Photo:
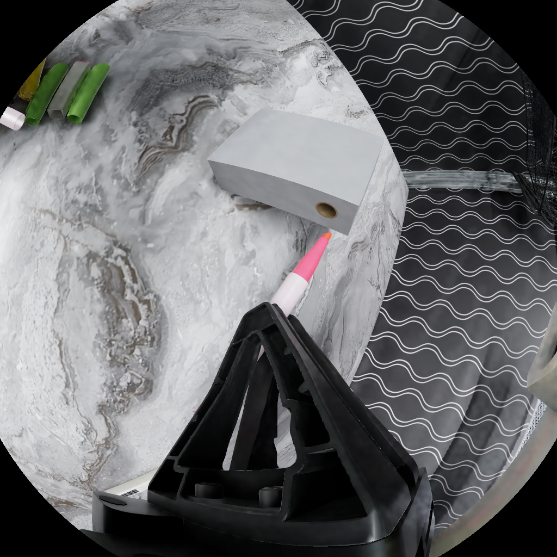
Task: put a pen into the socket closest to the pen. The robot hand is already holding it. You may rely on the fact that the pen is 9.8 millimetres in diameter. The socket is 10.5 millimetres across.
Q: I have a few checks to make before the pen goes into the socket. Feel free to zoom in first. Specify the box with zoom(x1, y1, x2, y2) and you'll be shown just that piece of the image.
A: zoom(260, 180, 380, 300)
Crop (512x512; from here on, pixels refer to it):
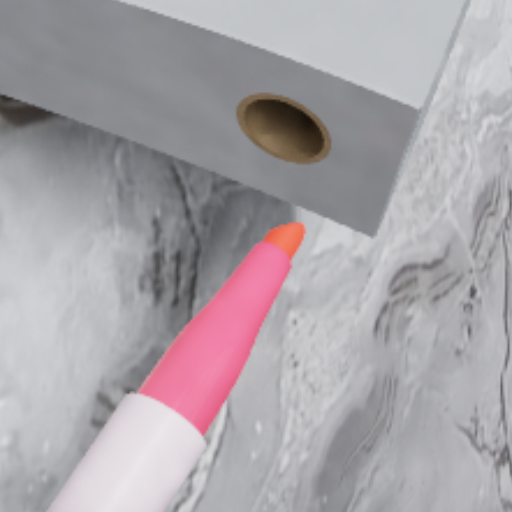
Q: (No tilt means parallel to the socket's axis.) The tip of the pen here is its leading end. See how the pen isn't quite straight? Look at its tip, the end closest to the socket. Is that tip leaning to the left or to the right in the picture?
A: Right
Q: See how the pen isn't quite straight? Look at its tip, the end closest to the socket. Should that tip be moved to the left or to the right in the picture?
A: Left
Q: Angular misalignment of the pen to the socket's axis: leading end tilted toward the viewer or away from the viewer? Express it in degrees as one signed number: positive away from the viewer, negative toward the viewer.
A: -1
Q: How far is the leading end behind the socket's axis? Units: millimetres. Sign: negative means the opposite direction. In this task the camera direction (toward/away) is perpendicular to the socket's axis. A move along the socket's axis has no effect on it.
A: -2.9
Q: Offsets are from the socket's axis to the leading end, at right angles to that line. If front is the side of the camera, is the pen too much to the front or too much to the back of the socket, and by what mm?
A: Too much to the front, 2.9 mm.
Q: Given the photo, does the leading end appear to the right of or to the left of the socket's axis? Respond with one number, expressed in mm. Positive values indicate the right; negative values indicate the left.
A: 5.8
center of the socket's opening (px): (283,129)
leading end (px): (293,223)
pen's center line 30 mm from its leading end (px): (150,442)
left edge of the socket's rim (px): (244,110)
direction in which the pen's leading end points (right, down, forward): [0.55, -0.80, 0.22]
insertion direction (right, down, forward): [0.46, -0.85, 0.25]
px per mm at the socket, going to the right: 8.3
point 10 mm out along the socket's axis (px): (251,191)
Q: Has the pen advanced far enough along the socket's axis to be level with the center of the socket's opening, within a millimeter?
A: no
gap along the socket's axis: 13.1 mm
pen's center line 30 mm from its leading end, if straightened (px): (177,456)
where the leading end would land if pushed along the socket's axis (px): (333,139)
